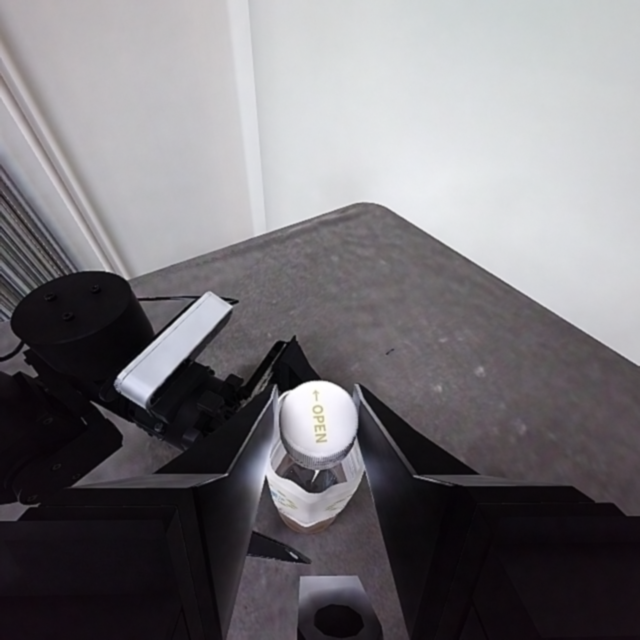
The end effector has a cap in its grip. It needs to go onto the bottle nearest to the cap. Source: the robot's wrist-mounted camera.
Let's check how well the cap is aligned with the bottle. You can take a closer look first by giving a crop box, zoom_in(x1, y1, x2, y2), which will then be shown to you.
zoom_in(200, 370, 430, 600)
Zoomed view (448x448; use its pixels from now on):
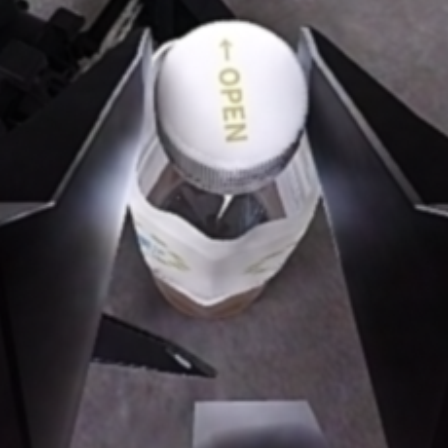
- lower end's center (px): [229, 117]
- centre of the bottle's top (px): [235, 67]
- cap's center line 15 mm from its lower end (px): [232, 87]
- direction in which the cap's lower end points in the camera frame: [-0.04, 0.66, 0.75]
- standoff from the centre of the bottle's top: 3 mm
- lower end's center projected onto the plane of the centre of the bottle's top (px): [228, 122]
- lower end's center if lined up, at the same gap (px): [235, 62]

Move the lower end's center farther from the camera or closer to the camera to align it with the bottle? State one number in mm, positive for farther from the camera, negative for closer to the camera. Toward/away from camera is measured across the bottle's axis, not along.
12

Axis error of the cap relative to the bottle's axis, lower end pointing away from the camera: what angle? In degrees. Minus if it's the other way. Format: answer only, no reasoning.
-1
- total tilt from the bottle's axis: 1°
